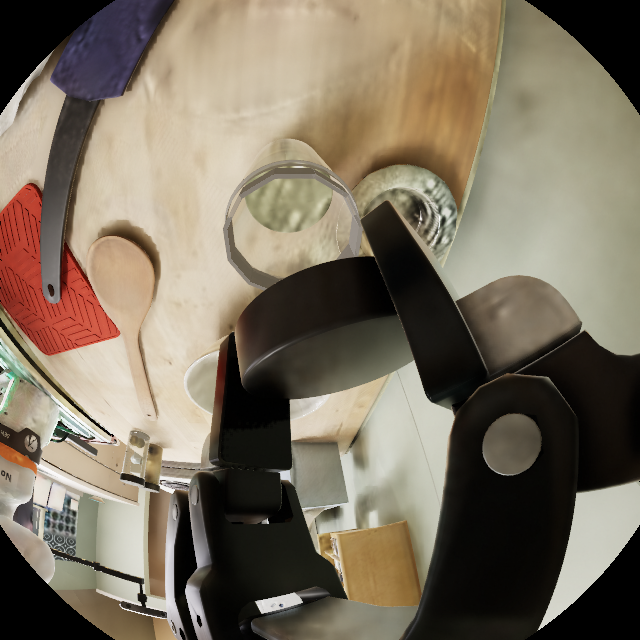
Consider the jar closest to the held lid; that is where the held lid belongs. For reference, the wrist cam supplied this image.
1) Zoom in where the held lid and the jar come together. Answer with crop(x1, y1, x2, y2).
crop(140, 140, 500, 500)
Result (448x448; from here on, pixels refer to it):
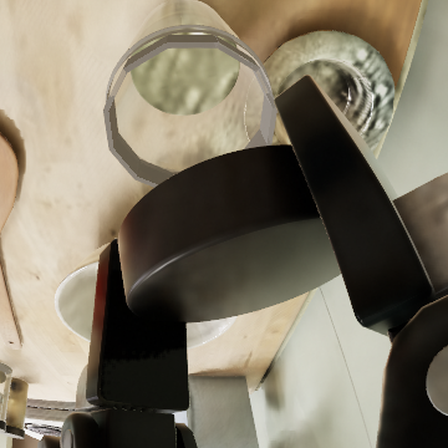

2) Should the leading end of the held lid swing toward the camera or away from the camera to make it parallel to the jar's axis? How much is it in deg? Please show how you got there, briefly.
If it were straight, the held lid would be seen about 46° from end-on
It's seen about 64° from end-on
Its tail end leans 64 - 46 = 18° away from the camera, so its leading end points toward the camera
=> 18° away

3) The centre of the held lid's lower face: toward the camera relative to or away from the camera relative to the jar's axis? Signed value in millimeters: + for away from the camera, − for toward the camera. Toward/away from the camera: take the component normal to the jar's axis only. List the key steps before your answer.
Leading end at (241, 228), jar at (191, 126)
Gap along the axis ≈ 26.3 mm
Pushed straight on, it lands at (223, 160)
Its miss has a component of 39.4 px away from the camera
Scale that way ≈ 3.31 px/mm
Offset = 39.4 / 3.31 = 11.9 mm
=> 11.9

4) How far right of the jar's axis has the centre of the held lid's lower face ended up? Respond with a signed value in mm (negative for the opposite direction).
6.4
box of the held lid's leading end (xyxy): [118, 143, 352, 277]
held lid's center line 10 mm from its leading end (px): (255, 272)
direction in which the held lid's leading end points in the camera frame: [-0.25, -0.85, 0.46]
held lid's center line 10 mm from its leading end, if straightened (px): (250, 266)
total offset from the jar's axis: 13.5 mm
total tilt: 18°
